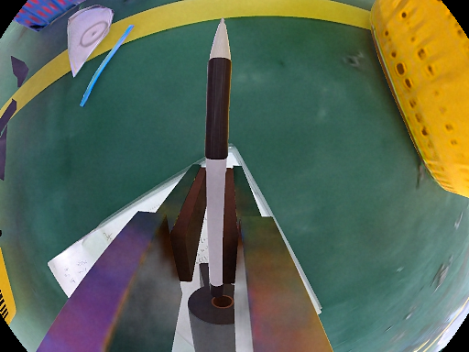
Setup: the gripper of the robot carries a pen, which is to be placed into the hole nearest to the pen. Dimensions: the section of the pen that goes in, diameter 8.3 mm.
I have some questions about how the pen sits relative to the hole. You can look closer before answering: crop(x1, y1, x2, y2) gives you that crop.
crop(160, 240, 260, 340)
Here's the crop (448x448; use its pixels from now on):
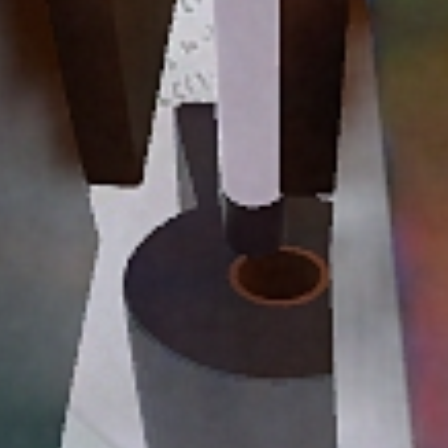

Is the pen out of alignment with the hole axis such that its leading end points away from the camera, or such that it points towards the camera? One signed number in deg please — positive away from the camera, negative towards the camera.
16

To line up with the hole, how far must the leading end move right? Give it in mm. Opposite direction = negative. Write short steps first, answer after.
Leading end at (255, 238), hole at (279, 274)
Gap along the axis ≈ 7.0 mm
Pushed straight in, it lands at (256, 276)
Its miss has a component of 23.2 px left
Scale that way ≈ 7.37 px/mm
Offset = 23.2 / 7.37 = 3.1 mm
=> 3.1

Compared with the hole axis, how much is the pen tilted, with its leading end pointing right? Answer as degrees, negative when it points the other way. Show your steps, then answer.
Leading end at (255, 238)
30 mm back along its center line: (251, 79)
If it were straight, that would be at (251, 41)
The difference has a component of 0.3 px right
At about 8.67 px/mm, that's 0.3 / 8.67 = 0.0 mm
Its rear end leans asin(0.0 / 30) = 0° that way
=> 0

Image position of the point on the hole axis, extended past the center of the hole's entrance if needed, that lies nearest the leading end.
(278, 236)
